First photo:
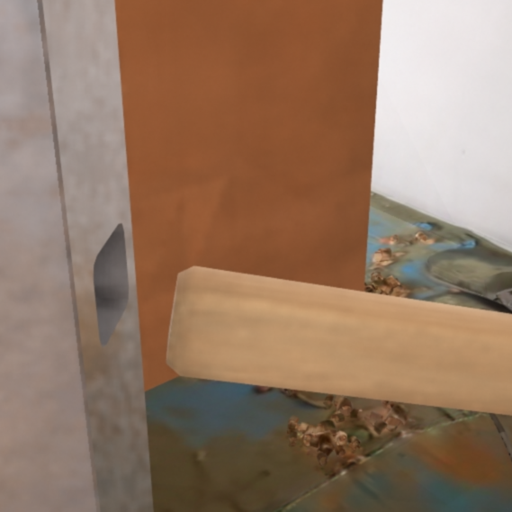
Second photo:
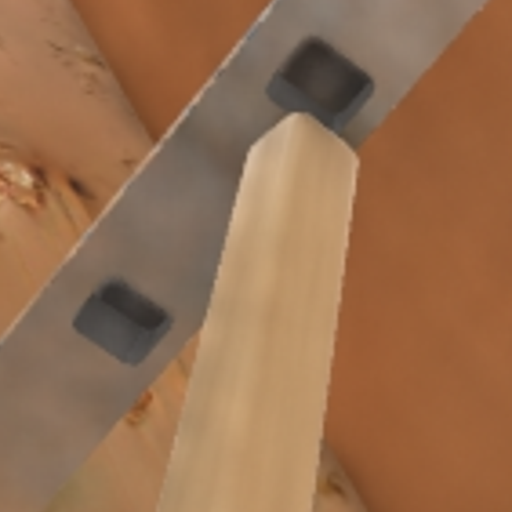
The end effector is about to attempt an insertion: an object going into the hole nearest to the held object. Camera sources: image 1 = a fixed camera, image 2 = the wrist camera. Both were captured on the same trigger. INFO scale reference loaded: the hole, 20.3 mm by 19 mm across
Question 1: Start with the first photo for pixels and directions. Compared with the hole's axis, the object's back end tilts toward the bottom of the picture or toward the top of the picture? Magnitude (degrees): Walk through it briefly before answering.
Leading end at (172, 317)
50 mm back along its center line: (408, 349)
If it were straight, that would be at (421, 331)
The difference has a component of 19.9 px toward the bottom of the picture
At about 4.9 px/mm, that's 19.9 / 4.9 = 4.1 mm
Its back end leans asin(4.1 / 50) = 5° that way, so its leading end points toward the top of the picture
Final answer: Down, 5°
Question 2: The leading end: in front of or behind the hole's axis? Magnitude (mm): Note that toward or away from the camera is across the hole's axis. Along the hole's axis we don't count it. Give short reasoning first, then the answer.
The first photo: leading end at (172, 317), hole at (112, 283)
The second photo: leading end at (304, 148), hole at (320, 88)
Let g be the gap along the axis, d the offset away from the first photo's camera, and s the offset downward in the first photo
s ≈ 5.9 mm
In the first photo it looks 12.1 mm out along the axis: 0.96 g + 0.28 d - 0.01 s = 12.1
In the second photo it looks 1.4 mm across the axis (right is positive): 0.65 d - 0.76 s = 1.4
Solving: g = 10.0 mm, d = 9.1 mm
Final answer: Behind, 9.1 mm
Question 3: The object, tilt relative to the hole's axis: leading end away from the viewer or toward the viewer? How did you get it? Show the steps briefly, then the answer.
If it were straight, the object would be seen about 78° from end-on
It's seen about 92° from end-on
Its back end leans 92 - 78 = 14° away from the viewer, so its leading end points toward the viewer
Final answer: Toward
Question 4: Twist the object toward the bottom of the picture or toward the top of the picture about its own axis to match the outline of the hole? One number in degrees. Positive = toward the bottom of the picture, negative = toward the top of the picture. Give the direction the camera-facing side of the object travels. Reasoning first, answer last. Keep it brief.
Across its leading end, its midline runs from (166, 353) to (178, 279)
Matched to the hole, that would run from (166, 351) to (178, 281)
So it's rolled about 7° toward the top of the picture
Final answer: +7
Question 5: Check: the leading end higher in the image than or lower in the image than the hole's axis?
Lower
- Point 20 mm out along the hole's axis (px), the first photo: (216, 289)
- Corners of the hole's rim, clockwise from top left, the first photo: (123, 216), (129, 300), (100, 354), (91, 263)
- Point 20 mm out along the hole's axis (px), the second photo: (307, 121)
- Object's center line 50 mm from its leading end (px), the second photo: (271, 322)
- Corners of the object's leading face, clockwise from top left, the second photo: (249, 145), (300, 103), (360, 151), (309, 191)
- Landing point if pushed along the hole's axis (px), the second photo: (311, 130)
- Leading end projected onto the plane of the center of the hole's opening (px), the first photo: (122, 314)
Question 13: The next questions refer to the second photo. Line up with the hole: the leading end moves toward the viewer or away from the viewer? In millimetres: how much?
Toward, 10.6 mm
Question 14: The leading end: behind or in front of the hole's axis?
Behind
